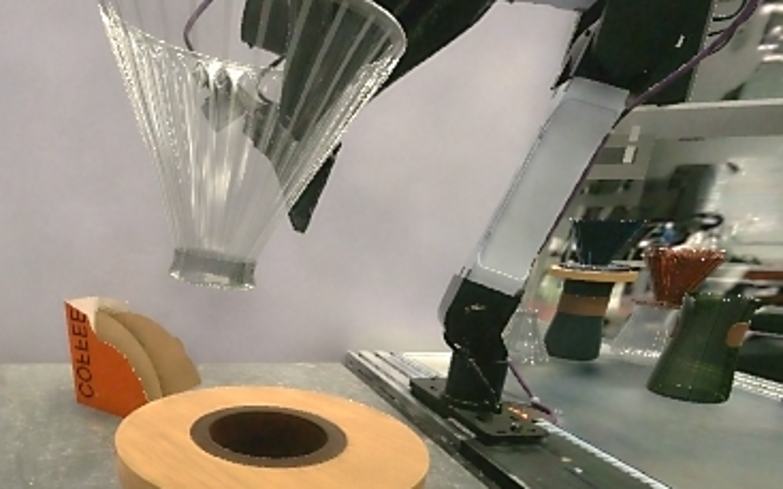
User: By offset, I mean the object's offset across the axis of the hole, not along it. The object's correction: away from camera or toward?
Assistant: Toward the camera.
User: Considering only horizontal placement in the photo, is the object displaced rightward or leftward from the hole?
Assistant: It's displaced leftward.
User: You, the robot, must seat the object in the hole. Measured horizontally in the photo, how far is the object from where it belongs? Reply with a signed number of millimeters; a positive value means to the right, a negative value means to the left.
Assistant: -24.0 mm
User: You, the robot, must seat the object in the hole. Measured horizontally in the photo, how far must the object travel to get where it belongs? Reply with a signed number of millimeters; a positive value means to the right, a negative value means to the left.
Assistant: +24.0 mm
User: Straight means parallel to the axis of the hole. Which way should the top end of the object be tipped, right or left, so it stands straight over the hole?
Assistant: It should be tipped left.
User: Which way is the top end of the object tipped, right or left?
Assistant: It's tipped right.
